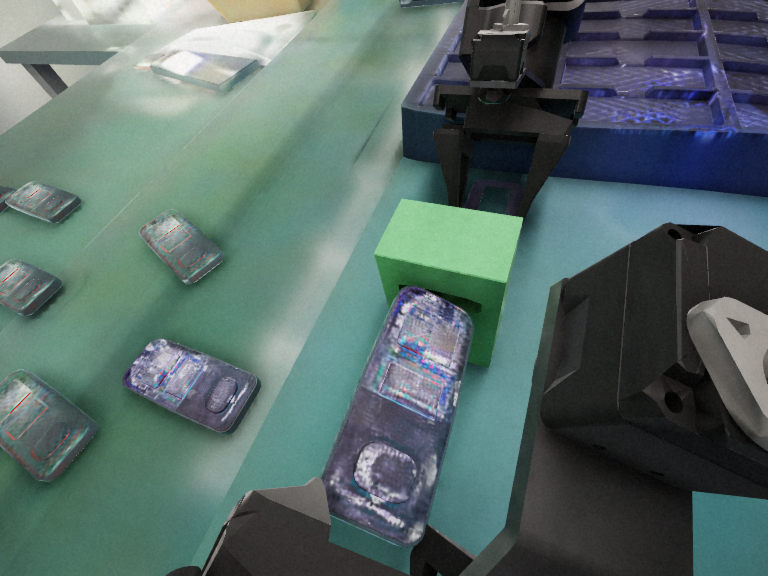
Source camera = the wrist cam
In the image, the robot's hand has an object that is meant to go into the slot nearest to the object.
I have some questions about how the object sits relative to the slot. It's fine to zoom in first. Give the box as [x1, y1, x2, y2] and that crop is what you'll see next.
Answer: [240, 180, 630, 570]
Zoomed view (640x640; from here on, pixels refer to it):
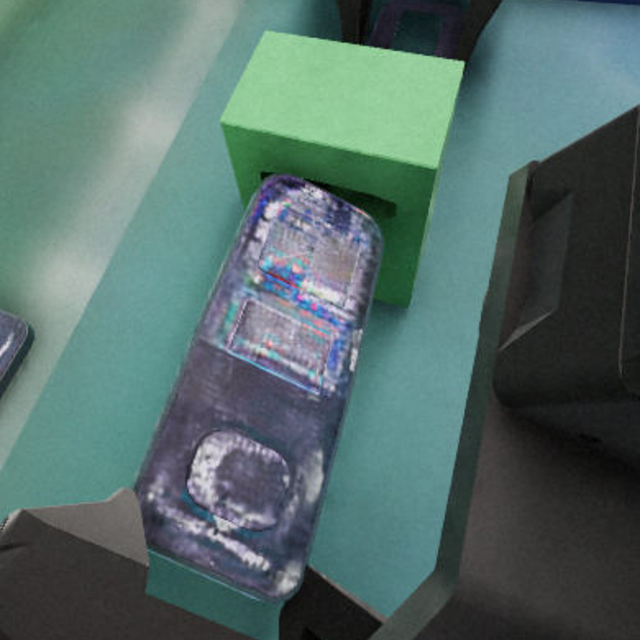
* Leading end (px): x=325, y=197
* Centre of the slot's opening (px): x=326, y=194
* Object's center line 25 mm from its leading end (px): x=305, y=257
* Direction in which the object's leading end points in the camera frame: [0.33, -0.75, 0.57]
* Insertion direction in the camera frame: [0.37, -0.79, 0.48]
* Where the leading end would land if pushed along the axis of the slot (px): x=326, y=194
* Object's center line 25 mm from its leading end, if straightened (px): x=302, y=260
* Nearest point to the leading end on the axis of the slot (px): x=324, y=198
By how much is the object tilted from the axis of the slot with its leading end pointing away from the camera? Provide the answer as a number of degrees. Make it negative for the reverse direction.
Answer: 6
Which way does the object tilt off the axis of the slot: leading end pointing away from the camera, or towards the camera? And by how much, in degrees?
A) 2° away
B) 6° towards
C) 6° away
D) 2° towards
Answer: C
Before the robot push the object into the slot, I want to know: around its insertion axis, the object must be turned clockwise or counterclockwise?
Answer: Counterclockwise
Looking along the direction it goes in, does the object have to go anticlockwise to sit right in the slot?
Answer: Yes
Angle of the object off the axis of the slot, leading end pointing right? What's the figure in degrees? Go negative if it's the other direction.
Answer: -2
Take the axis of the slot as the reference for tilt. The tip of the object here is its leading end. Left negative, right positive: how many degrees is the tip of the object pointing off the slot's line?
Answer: -2°
